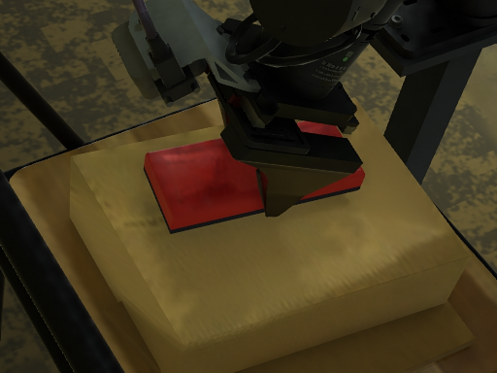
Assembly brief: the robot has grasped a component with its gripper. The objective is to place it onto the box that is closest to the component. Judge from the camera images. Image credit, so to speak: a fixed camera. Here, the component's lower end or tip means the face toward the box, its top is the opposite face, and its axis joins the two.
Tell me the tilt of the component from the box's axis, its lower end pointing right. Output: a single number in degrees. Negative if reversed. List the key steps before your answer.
Lower end at [251, 182]
10 mm back along its center line: [254, 173]
If it were straight, that would be at [253, 173]
The difference has a component of 0.3 px right
At about 1.44 px/mm, that's 0.3 / 1.44 = 0.2 mm
Its top leans asin(0.2 / 10) = 1° that way, so its lower end points left
So: -1
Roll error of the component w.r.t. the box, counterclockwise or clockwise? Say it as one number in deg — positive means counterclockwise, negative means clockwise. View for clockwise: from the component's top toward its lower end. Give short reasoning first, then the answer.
Across its lower end, its midline runs from [156, 203] to [339, 163]
Matched to the box, that would run from [157, 205] to [338, 161]
So it's rolled about 1° clockwise
So: -1
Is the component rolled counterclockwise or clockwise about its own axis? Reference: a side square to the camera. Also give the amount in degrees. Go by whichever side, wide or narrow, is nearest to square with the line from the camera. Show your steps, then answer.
Across its lower end, its midline runs from [156, 203] to [339, 163]
Square to the camera, that would run from [154, 156] to [348, 209]
So it's rolled about 35° counterclockwise
So: 35° counterclockwise
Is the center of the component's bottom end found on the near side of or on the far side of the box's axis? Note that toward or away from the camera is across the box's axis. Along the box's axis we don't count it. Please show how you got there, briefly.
Lower end at [251, 182], box at [271, 205]
Gap along the axis ≈ 9.5 mm
Pushed straight on, it lands at [249, 191]
Its miss has a component of 7.9 px to the far side
Scale that way ≈ 1.08 px/mm
Offset = 7.9 / 1.08 = 7.3 mm
So: far side
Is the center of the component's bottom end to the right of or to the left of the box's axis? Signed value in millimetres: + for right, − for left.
-17.5
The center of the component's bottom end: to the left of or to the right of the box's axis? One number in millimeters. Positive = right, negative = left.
-17.5
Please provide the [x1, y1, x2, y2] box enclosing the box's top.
[83, 102, 462, 337]
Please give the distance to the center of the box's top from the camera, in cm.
68.6 cm
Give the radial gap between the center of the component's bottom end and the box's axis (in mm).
19.0
